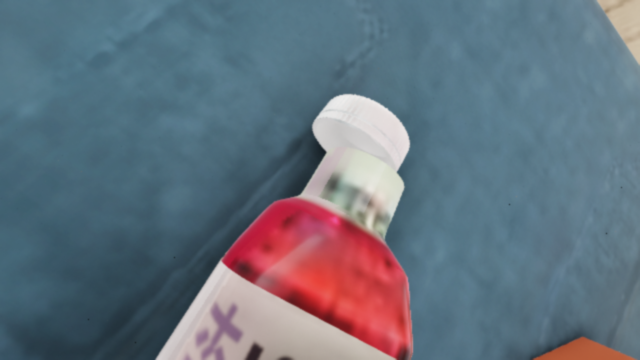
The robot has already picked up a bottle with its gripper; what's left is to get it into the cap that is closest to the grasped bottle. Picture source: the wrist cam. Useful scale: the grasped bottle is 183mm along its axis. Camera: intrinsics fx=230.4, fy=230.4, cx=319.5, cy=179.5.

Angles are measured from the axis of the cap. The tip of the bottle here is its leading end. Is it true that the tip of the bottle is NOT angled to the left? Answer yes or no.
no
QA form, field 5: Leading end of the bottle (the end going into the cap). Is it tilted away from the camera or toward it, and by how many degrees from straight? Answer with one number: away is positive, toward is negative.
2°
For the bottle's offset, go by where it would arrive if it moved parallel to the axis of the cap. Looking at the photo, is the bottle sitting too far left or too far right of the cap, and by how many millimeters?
Too far right, 8.6 mm
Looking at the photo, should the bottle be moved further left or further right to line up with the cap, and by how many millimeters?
Further left, 8.6 mm
